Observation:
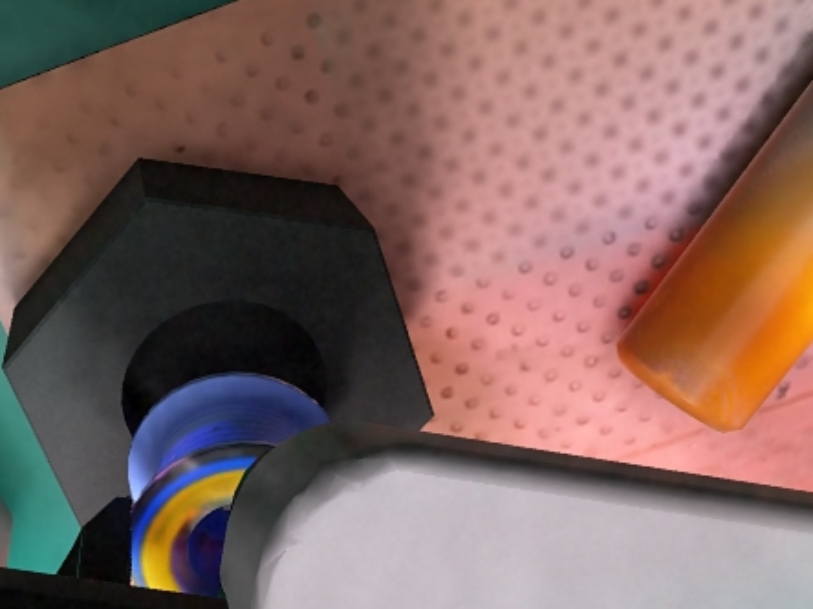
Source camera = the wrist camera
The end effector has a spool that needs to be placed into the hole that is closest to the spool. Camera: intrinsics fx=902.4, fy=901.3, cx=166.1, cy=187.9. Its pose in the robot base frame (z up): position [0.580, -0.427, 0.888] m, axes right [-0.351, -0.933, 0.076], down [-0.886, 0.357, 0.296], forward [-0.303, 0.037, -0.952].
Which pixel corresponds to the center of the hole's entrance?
[225, 393]

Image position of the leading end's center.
[235, 466]

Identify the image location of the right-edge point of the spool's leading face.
[342, 446]

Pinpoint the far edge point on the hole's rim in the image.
[247, 479]

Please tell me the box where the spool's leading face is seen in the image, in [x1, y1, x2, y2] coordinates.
[128, 371, 344, 555]

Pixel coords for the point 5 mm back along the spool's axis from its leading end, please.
[236, 481]

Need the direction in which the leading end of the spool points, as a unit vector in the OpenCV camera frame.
[0.04, -0.29, 0.96]

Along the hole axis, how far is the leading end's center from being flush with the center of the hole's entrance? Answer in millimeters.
13.3 mm

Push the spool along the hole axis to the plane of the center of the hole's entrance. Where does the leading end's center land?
[226, 430]

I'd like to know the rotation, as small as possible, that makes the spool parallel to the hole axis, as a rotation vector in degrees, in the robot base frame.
[6, -3, 0]

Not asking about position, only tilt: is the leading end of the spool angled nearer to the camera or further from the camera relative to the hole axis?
further

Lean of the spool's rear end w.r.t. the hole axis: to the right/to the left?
left

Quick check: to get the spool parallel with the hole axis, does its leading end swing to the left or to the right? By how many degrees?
left, 6.5°

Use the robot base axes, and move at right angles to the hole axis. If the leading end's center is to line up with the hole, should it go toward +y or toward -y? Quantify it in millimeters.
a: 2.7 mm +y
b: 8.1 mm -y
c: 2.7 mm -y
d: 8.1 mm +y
c

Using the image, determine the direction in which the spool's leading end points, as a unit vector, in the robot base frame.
[-0.05, -0.11, -0.99]

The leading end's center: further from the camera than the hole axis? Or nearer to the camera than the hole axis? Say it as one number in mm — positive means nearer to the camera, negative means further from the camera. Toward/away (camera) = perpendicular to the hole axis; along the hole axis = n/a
-8.9

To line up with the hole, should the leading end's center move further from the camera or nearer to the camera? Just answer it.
nearer

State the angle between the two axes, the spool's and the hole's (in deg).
6.9°

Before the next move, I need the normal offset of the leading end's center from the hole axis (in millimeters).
9.0 mm
